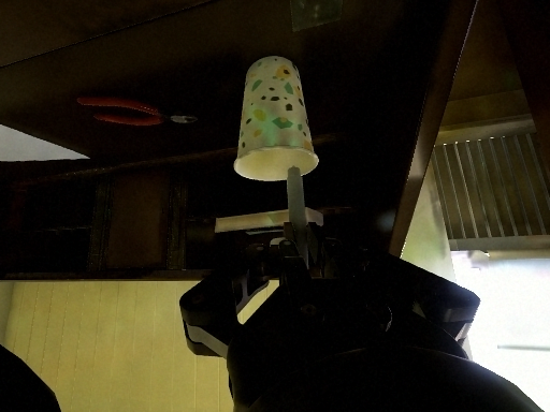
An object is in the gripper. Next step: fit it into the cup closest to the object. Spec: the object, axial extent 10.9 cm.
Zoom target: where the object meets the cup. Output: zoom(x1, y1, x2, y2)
zoom(180, 20, 400, 240)
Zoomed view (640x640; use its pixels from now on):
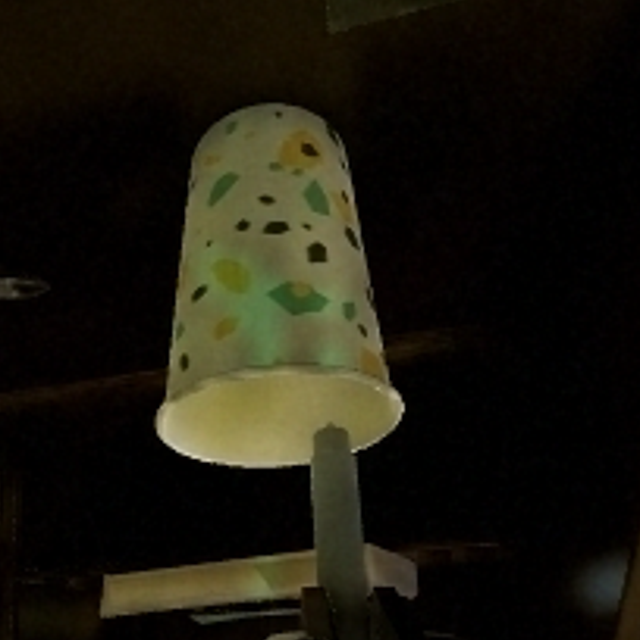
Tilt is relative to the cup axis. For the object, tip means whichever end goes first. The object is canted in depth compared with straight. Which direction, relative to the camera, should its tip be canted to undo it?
Toward the camera
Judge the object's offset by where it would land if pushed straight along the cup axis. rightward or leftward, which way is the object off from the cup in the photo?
rightward
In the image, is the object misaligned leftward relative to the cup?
No
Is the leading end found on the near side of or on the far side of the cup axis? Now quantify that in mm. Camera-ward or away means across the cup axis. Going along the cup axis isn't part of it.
Unclear from this view: probably between 3 mm to the near side and 10 mm to the far side. I'd look again from closer, or from another side.
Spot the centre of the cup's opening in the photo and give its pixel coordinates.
(279,428)
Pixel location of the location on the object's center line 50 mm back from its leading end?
(338,549)
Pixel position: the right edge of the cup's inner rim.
(395,419)
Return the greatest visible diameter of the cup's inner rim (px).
232 px
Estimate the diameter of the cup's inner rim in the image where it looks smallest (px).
87 px
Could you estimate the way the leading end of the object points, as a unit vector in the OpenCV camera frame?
[-0.02, -0.91, 0.41]
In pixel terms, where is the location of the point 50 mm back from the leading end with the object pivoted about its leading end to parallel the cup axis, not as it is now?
(339,559)
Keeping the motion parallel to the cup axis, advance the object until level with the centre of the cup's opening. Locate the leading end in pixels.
(329,423)
